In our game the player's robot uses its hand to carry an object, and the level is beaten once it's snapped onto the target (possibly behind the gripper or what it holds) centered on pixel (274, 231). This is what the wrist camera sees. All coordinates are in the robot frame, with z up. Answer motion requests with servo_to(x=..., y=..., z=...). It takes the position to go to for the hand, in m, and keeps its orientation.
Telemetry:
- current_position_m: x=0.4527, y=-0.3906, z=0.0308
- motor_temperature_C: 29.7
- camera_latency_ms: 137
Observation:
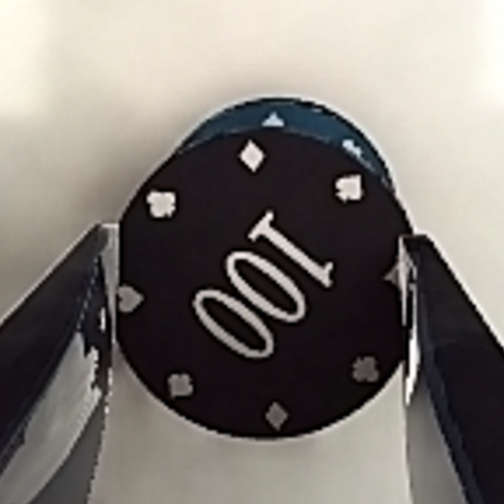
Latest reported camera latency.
137 ms

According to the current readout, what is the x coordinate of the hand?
0.4527

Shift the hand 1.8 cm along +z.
servo_to(x=0.4527, y=-0.3906, z=0.0488)
